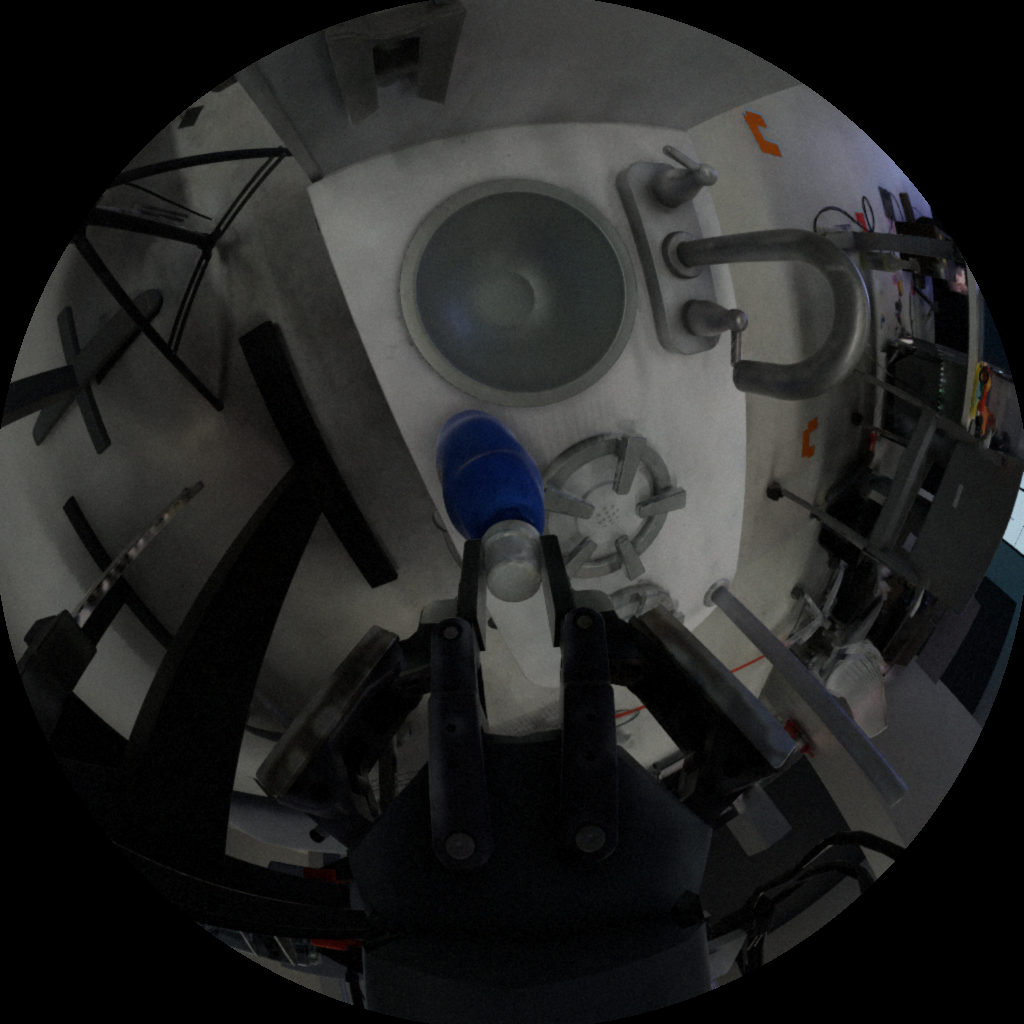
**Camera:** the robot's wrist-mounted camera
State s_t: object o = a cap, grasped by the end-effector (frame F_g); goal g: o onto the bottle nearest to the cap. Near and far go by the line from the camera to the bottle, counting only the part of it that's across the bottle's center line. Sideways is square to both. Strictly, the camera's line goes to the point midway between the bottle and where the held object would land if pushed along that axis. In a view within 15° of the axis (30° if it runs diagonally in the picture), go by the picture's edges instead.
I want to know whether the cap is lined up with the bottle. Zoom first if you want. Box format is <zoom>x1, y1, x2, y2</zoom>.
<zoom>450, 470, 560, 580</zoom>
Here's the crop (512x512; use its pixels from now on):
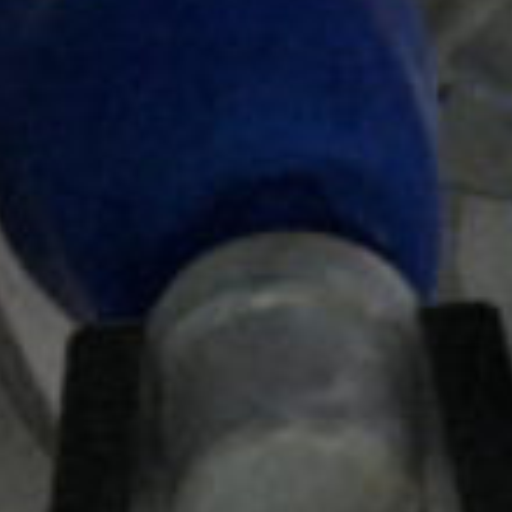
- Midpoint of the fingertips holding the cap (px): x=291, y=401
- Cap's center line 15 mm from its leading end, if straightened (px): x=332, y=455
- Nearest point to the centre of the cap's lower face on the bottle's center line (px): x=322, y=353
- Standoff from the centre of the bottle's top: 8.1 mm
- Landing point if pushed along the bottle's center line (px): x=265, y=306
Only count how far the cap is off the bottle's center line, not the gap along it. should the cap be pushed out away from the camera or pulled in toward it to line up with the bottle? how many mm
pushed out away from the camera, 1.5 mm
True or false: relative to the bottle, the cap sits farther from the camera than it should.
False
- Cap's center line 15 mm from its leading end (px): x=295, y=459
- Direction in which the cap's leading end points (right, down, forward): [-0.05, -0.47, 0.88]
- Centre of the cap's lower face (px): x=286, y=354
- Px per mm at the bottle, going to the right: 11.0
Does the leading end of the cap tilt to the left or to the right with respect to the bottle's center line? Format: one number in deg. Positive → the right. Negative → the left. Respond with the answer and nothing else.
11
